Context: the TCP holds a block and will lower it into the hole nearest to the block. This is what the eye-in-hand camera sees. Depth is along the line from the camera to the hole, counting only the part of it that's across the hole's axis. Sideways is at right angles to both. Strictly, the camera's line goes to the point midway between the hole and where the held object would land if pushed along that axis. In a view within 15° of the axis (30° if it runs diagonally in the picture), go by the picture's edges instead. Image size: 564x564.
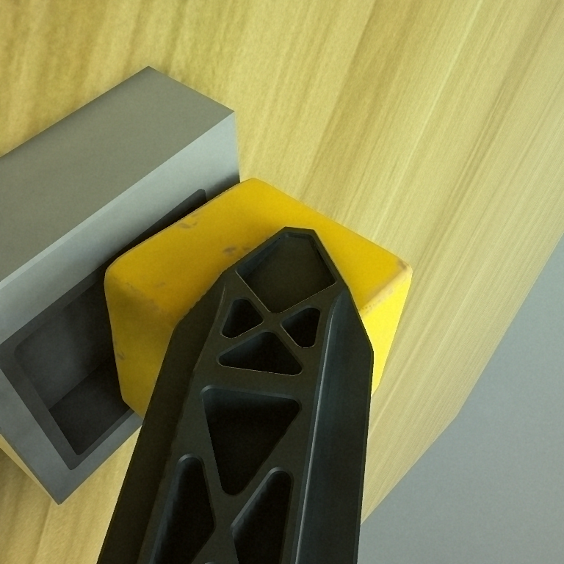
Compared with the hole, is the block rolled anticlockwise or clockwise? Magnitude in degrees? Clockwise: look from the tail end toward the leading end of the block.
8 degrees clockwise
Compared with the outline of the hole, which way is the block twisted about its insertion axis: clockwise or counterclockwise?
It's twisted clockwise.
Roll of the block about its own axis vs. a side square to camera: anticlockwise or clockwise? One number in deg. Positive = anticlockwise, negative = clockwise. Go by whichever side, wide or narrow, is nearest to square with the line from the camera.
-33
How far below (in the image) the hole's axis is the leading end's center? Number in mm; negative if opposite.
-14.5
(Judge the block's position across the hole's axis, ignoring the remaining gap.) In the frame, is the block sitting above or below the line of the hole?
Above
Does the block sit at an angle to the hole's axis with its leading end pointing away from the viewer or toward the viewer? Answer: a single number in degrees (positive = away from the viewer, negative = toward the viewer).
1
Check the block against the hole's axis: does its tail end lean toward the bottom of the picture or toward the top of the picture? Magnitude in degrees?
1 degree down
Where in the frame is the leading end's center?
(185, 287)
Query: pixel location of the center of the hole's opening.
(134, 336)
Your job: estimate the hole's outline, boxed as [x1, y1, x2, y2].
[10, 202, 215, 457]
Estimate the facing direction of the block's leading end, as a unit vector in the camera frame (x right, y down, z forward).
[-0.76, -0.50, 0.41]
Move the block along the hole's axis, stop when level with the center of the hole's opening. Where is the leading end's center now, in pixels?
(173, 279)
